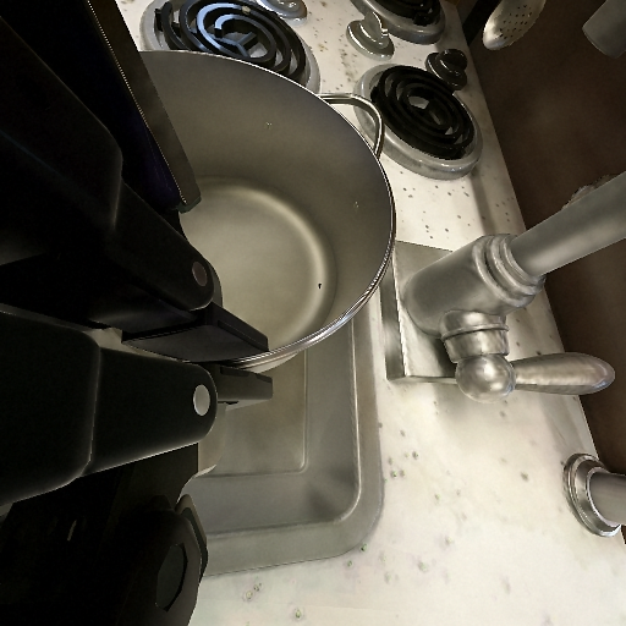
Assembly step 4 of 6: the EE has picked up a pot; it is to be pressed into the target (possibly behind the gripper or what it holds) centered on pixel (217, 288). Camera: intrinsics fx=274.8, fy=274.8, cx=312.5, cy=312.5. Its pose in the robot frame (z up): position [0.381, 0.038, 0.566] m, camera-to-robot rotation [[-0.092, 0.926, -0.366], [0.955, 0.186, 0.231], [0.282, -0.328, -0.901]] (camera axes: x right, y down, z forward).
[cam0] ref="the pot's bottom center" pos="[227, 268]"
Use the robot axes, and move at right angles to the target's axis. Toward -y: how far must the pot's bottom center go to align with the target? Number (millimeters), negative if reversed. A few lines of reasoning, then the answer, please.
Move to the right ≈ -5.4 mm, along [-0.23, 0.97, 0.00]
Move away from the viewer ≈ -6.9 mm, along [-0.97, -0.23, 0.00]
y: -5.4 × 0.97 + -6.9 × -0.23 = -3.7 mm
Answer: +3.7

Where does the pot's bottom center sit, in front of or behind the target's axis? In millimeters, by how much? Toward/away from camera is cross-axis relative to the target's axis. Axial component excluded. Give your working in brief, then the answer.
Bottom at [227, 268], target at [217, 288]
Gap along the axis ≈ 10.0 mm
Pushed straight in, it lands at [227, 277]
Its miss has a component of 11.2 px away from the viewer
Scale that way ≈ 1.64 px/mm
Offset = 11.2 / 1.64 = 6.8 mm
Answer: Behind, 6.8 mm

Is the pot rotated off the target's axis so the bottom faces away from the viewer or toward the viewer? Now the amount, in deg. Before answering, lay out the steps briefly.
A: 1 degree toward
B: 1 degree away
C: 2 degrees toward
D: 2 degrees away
Bottom at [227, 268]
50 mm back along its center line: [218, 199]
If it were straight, that would be at [228, 204]
The difference has a component of 4.8 px away from the viewer
At about 2.24 px/mm, that's 4.8 / 2.24 = 2.1 mm
Its tail end leans asin(2.1 / 50) = 2° that way, so its bottom points toward the viewer
Answer: C

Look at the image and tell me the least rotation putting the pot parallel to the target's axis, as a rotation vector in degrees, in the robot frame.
[-4, 2, 0]

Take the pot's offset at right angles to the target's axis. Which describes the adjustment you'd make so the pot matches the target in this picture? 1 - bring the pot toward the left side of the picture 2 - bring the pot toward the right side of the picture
1

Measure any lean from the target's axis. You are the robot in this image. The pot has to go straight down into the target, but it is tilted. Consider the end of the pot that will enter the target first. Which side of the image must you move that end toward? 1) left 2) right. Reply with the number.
1

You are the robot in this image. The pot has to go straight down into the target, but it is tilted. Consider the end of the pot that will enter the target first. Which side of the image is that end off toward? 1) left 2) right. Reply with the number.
2
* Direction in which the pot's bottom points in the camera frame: [-0.21, 0.37, 0.91]
